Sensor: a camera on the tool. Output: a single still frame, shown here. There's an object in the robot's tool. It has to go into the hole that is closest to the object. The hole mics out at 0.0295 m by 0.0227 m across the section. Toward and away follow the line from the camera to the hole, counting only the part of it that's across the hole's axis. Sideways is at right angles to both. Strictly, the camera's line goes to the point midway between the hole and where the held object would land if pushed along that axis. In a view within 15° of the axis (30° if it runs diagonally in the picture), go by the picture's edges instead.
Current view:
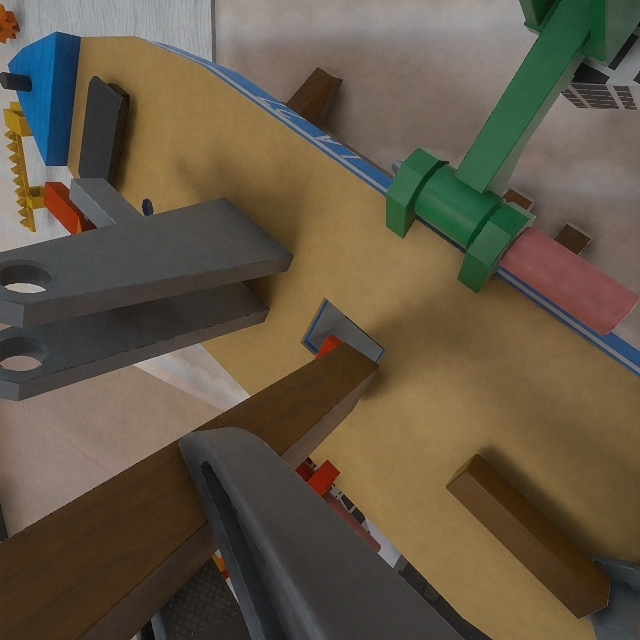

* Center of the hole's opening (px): (340, 346)
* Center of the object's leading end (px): (343, 370)
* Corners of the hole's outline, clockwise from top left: (324, 297), (385, 350), (355, 393), (300, 342)
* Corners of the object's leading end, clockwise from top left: (333, 332), (380, 364), (353, 408), (308, 377)
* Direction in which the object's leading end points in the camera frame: [0.39, -0.16, 0.91]
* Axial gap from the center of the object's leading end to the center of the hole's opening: 4.3 mm
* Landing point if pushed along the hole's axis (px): (349, 367)
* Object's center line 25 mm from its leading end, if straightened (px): (303, 395)
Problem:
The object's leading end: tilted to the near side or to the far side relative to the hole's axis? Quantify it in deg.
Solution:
Far side, 15°
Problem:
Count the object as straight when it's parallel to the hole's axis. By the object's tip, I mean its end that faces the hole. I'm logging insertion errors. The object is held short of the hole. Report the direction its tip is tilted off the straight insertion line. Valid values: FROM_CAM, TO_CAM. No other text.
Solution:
FROM_CAM
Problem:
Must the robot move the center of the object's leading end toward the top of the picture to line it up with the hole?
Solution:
Yes
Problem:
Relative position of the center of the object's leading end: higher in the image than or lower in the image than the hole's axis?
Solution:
Lower
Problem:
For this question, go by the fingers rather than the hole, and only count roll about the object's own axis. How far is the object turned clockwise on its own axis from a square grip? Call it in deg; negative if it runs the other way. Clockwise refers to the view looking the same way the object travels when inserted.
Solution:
-7
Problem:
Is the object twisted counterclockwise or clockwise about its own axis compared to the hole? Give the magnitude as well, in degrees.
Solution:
Counterclockwise, 5°
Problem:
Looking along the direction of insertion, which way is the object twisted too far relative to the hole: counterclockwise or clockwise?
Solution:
counterclockwise
